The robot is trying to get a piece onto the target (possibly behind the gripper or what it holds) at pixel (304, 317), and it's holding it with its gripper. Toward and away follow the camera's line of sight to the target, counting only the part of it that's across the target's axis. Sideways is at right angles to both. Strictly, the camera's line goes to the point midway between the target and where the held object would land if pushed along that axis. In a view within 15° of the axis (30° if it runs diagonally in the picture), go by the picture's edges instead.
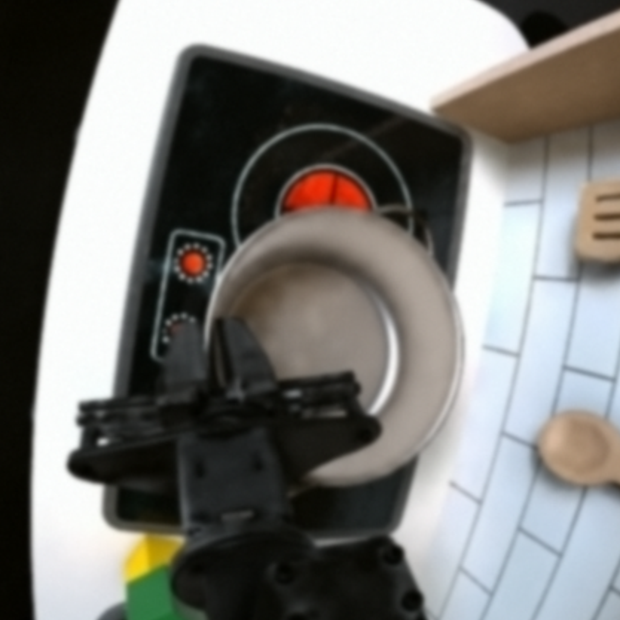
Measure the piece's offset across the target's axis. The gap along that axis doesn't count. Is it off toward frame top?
No
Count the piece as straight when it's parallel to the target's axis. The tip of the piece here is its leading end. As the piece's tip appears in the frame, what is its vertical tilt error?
Tip tilted down
